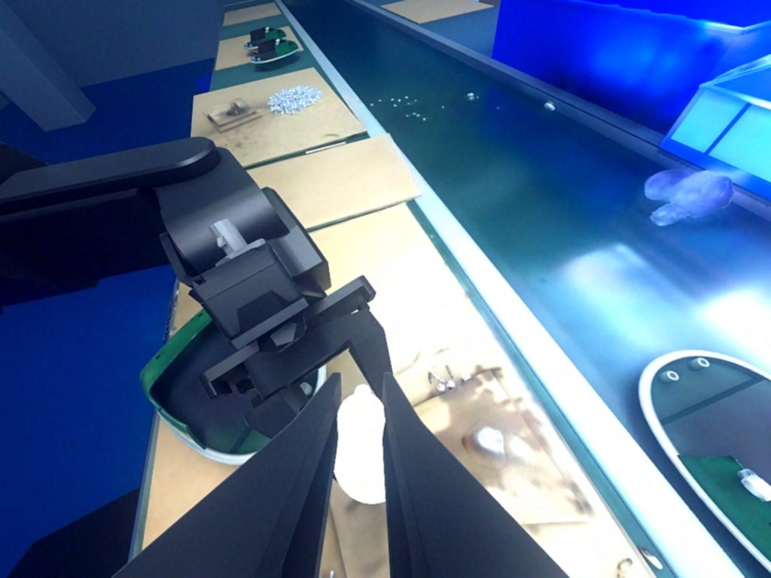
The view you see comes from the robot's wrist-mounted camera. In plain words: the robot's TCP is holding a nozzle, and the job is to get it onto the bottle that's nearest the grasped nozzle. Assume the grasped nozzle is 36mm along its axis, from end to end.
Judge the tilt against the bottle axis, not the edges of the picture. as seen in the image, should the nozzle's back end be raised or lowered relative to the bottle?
it should be lowered.

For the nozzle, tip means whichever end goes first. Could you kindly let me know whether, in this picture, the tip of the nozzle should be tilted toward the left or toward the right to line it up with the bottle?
The tip should be tilted toward the right.

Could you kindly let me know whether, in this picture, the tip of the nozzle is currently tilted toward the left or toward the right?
The tip is tilted toward the left.

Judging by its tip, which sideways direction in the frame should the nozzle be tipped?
Right

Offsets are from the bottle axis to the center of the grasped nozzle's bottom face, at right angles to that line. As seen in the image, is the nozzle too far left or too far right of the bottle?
Too far right

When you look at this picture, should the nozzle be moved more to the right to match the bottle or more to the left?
left

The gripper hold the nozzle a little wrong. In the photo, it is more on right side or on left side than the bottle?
Right side
